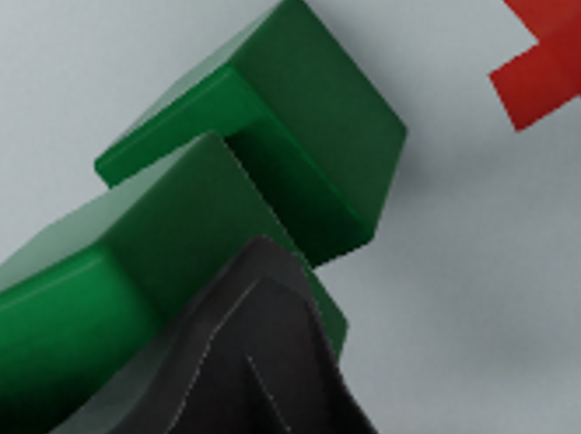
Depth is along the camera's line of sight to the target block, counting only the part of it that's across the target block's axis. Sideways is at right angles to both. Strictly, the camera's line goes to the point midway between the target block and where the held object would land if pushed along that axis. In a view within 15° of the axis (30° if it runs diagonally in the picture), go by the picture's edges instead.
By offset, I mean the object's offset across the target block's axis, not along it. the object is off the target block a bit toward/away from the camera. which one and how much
away, 5.5 mm

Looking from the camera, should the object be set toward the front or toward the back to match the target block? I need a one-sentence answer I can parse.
It should be set toward the front.

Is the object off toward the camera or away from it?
away

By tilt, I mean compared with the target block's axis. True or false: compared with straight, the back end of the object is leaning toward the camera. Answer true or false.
true

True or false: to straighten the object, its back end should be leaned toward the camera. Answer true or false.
false

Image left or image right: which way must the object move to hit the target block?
Image left

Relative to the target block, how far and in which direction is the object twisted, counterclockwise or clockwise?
It's twisted 4° clockwise.

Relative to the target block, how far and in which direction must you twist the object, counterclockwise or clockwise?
Twist it 4° counterclockwise.

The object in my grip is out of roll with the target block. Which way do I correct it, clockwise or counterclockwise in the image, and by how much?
Counterclockwise, by 4°.
